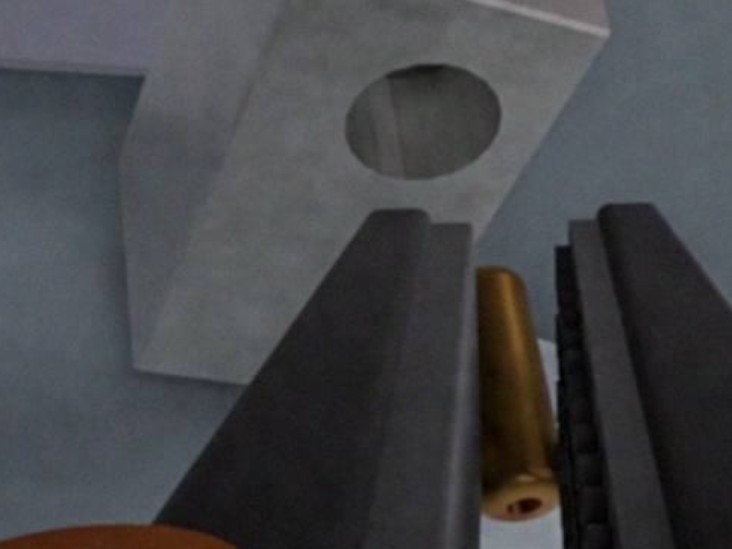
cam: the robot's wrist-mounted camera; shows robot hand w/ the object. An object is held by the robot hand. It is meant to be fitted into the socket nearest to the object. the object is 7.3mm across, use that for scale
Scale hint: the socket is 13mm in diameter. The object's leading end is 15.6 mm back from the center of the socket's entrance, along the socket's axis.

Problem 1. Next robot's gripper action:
Tilt the object's rear end 4.3° nearer to the camera, pivoting on its leading end. Shift the object 2.1 mm to the left and 2.1 mm nearer to the camera. Then guide it straight in.

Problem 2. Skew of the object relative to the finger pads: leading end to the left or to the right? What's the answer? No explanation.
Left

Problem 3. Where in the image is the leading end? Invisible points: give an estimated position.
[480, 287]

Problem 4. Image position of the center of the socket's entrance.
[423, 124]

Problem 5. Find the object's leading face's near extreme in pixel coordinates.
[475, 261]

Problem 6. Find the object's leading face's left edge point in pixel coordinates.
[435, 296]

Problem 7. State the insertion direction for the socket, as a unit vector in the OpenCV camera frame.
[-0.16, -0.90, 0.40]

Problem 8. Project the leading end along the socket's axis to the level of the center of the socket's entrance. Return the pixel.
[451, 137]
